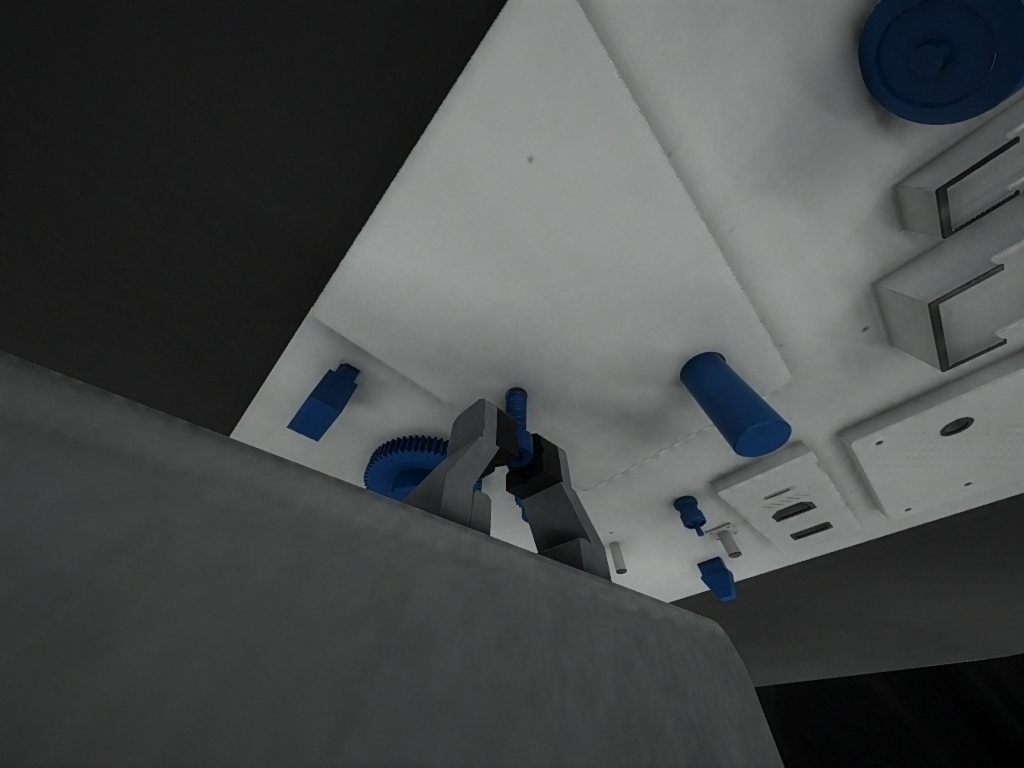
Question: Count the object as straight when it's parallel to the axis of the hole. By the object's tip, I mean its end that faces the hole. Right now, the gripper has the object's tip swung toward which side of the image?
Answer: Right

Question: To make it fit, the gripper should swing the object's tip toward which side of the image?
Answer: Left

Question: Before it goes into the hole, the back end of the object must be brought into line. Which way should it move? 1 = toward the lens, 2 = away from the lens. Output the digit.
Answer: 1

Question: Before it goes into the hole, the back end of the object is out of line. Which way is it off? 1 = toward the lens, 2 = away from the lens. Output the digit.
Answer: 2

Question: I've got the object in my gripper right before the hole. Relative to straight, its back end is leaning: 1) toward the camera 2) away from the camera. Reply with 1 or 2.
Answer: 2
